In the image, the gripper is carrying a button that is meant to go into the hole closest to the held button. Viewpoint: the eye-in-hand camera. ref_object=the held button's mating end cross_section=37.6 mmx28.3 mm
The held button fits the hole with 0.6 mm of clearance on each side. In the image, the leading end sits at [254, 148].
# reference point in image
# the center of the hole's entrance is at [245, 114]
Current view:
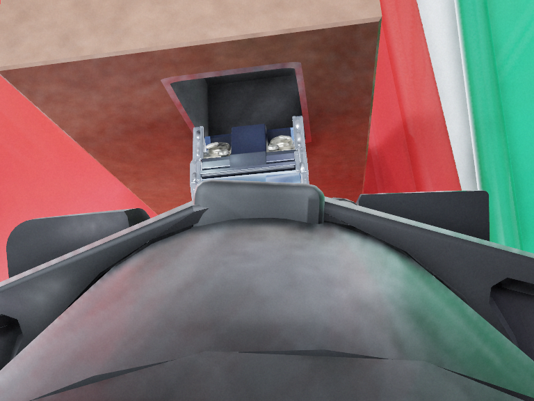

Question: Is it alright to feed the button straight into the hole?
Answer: Not yet. Tilt the button's back end 4 degrees away from the camera, pivoting on its leading end. Shift the button 2.1 mm left and 10.2 mm toward the camera. Then guide it straight in.
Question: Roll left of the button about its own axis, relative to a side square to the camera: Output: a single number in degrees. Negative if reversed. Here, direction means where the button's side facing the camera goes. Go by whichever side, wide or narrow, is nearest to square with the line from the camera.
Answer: 6
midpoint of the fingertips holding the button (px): [263, 289]
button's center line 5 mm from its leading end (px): [255, 164]
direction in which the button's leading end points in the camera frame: [-0.06, -0.92, 0.39]
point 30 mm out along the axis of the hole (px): [250, 223]
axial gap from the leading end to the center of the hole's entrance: 5.1 mm
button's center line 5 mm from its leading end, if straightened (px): [255, 164]
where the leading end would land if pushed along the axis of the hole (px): [254, 131]
